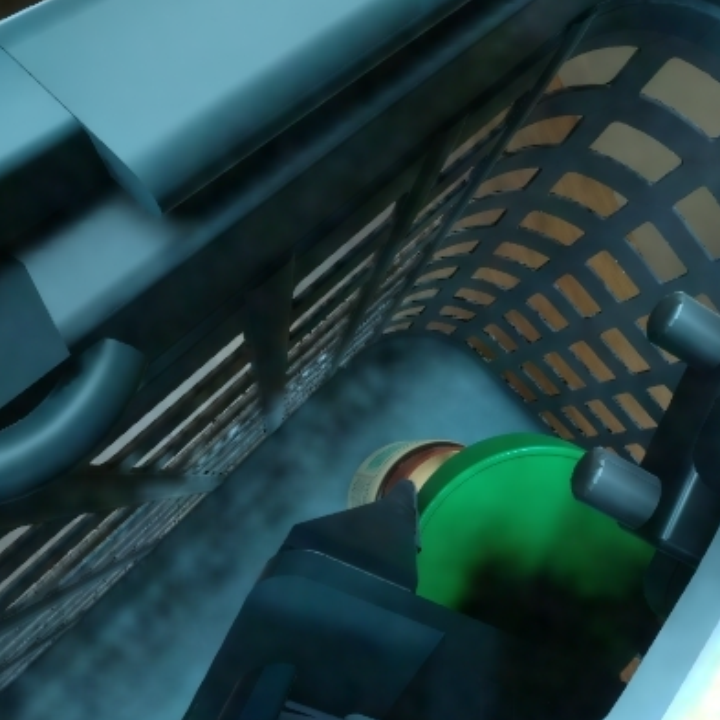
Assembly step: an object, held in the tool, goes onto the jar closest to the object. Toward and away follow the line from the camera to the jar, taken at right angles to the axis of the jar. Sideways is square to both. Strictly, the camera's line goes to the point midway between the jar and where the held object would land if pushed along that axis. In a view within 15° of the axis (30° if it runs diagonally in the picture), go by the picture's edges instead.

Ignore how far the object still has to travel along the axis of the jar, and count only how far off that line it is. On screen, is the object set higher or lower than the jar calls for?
lower
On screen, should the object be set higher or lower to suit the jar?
higher
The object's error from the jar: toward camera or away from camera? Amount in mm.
Toward camera, 14.9 mm.
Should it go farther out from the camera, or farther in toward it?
Farther out from the camera, 14.9 mm.
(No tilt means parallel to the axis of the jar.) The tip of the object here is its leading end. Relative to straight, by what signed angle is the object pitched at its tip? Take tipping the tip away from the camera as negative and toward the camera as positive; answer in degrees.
-12°
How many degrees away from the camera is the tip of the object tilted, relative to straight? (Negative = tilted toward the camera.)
12°
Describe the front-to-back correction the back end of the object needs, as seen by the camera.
Leaning away from the camera
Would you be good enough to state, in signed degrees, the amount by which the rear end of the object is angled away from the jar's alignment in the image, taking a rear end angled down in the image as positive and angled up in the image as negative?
+14°
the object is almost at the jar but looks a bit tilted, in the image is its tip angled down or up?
its tip is angled up.
